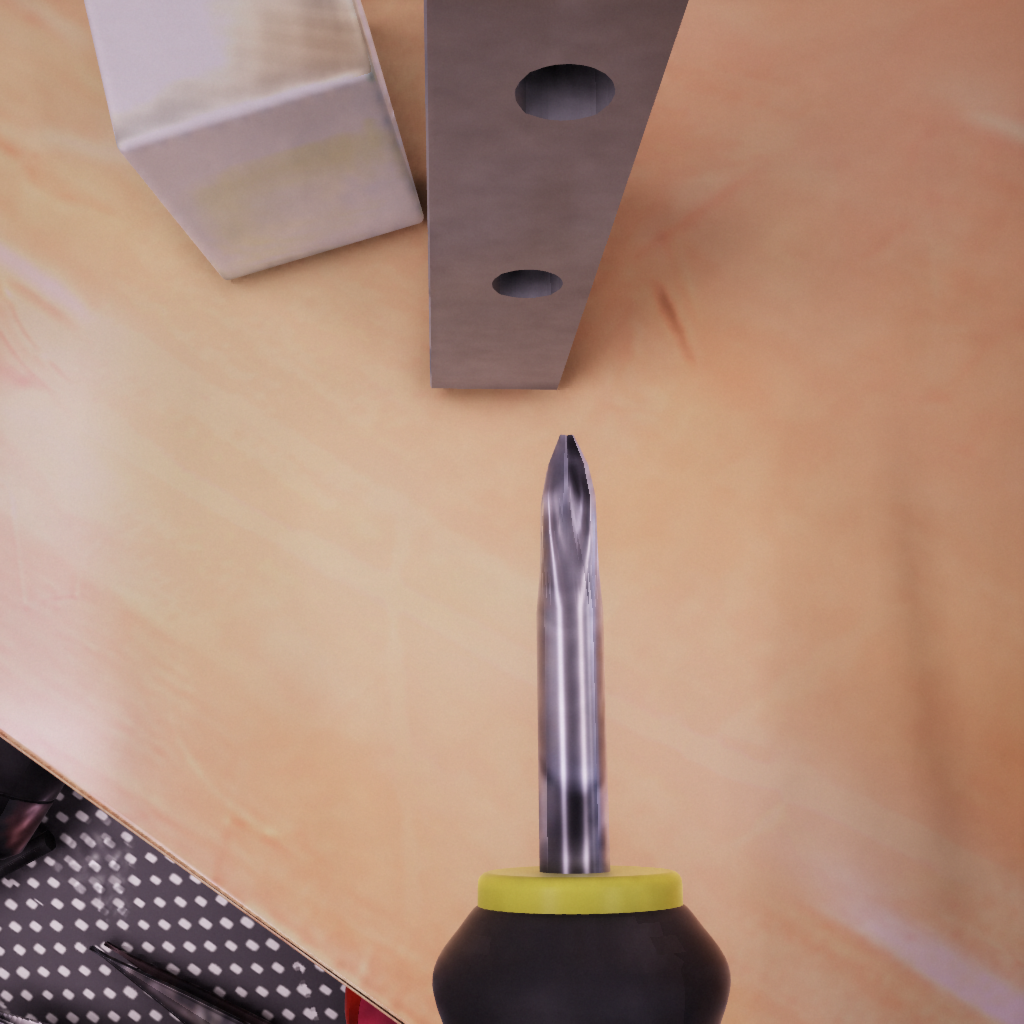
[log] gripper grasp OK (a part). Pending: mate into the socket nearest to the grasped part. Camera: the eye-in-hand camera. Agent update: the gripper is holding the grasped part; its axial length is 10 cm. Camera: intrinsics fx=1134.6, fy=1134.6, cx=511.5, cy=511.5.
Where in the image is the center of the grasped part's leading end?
(566, 436)

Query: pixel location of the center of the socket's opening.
(564, 94)

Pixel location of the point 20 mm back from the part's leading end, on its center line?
(570, 659)

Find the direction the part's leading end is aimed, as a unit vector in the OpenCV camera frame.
[-0.01, -0.97, 0.24]

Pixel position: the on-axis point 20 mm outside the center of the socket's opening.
(567, 284)

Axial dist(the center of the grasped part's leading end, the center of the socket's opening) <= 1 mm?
no

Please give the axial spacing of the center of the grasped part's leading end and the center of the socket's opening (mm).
35.6 mm

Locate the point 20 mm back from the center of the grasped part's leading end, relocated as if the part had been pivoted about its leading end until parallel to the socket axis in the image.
(570, 660)

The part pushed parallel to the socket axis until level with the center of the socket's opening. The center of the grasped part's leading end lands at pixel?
(559, 78)

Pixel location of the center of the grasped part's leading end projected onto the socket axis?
(570, 444)

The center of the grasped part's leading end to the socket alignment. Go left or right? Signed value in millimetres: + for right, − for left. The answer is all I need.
0.4

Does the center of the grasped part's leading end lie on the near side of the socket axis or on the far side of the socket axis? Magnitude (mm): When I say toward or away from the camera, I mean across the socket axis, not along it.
near side, 2.7 mm

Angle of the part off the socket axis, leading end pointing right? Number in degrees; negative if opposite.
0

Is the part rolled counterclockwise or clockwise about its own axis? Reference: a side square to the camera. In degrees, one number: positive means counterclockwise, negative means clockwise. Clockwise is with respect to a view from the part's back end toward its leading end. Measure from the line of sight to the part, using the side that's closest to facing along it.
-6

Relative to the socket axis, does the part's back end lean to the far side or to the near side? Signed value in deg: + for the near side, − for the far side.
2

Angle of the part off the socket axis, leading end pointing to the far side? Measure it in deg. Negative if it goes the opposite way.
2
